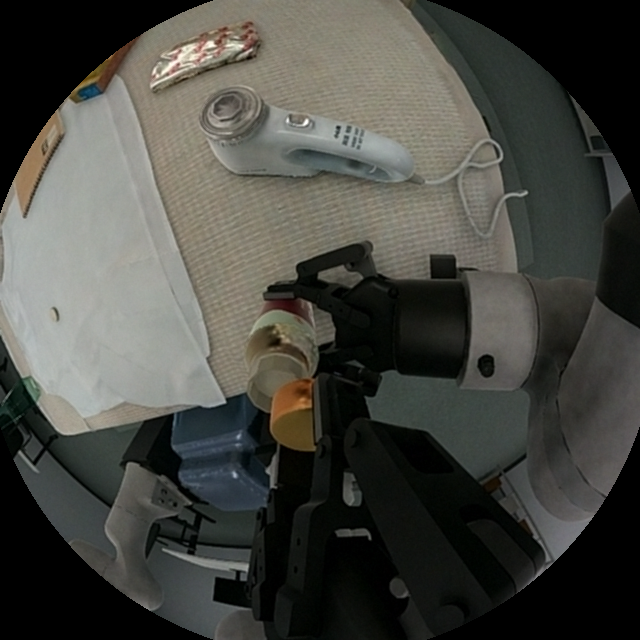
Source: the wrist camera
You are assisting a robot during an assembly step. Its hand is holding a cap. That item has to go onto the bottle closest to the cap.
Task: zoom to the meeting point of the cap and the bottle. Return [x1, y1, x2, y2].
[220, 280, 400, 460]
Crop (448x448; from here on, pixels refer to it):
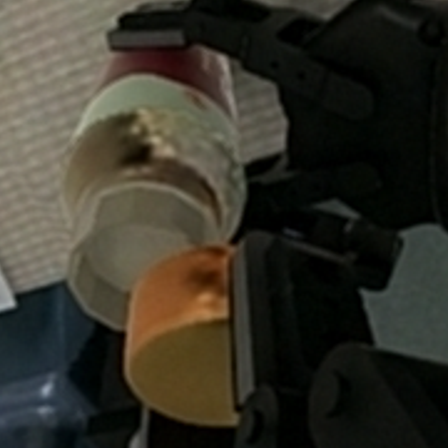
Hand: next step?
Swing the cap's tail end 5° nearer to the camera, pivoting on its leading end. Move the cap 18.4 mm to the left. Then slide it straight on.
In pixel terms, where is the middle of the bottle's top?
[141, 282]
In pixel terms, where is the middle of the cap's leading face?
[223, 311]
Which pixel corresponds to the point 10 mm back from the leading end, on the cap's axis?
[224, 346]
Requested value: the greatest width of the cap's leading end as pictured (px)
184
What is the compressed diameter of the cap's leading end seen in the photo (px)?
122
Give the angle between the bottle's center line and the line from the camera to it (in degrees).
40
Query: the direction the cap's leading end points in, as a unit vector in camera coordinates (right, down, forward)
[-0.06, -0.46, 0.89]
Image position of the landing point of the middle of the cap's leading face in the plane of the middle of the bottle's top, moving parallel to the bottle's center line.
[221, 289]
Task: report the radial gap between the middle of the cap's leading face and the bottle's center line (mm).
18.4
